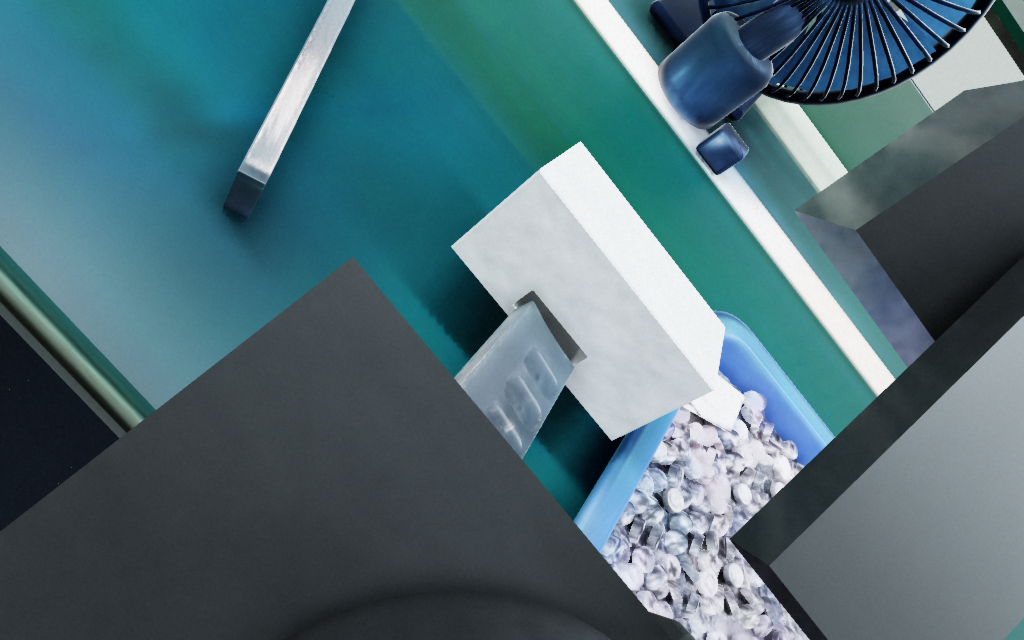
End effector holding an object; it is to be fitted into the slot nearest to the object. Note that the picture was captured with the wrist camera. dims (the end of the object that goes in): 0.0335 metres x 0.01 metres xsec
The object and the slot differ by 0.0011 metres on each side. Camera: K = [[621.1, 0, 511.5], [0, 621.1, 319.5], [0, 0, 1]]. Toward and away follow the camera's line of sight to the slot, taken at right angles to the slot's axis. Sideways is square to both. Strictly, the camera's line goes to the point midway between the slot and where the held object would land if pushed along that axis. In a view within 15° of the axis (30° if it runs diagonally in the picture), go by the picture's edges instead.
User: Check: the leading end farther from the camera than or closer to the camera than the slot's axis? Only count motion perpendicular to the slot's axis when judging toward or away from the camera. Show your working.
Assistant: Leading end at (544, 338), slot at (549, 331)
Gap along the axis ≈ 1.9 mm
Pushed straight in, it lands at (546, 336)
Its miss has a component of 6.5 px farther from the camera
Scale that way ≈ 2.05 px/mm
Offset = 6.5 / 2.05 = 3.2 mm
Final answer: farther
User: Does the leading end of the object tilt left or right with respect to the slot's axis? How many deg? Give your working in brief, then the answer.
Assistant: Leading end at (544, 338)
50 mm back along its center line: (499, 403)
If it were straight, that would be at (499, 403)
The difference has a component of 0.3 px left
At about 2.92 px/mm, that's 0.3 / 2.92 = 0.1 mm
Its back end leans asin(0.1 / 50) = 0° that way
Final answer: 0°
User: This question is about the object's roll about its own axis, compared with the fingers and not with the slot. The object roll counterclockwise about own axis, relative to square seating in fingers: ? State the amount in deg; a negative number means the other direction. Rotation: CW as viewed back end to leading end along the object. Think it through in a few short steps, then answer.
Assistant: Across its leading end, its midline runs from (523, 304) to (565, 371)
Square in the fingers, that would run from (519, 307) to (569, 369)
So it's rolled about 8° clockwise
Final answer: -8
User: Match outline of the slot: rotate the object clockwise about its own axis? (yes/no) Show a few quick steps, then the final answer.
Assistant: Across its leading end, its midline runs from (523, 304) to (565, 371)
Matched to the slot, that would run from (519, 307) to (570, 369)
So it's rolled about 8° clockwise
Final answer: no
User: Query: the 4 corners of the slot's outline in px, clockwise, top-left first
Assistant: (511, 304), (532, 289), (587, 357), (565, 370)
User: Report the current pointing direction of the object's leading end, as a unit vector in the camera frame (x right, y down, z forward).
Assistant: [0.36, -0.42, 0.84]
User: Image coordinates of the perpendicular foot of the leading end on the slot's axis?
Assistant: (548, 333)
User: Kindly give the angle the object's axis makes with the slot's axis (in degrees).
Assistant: 0°
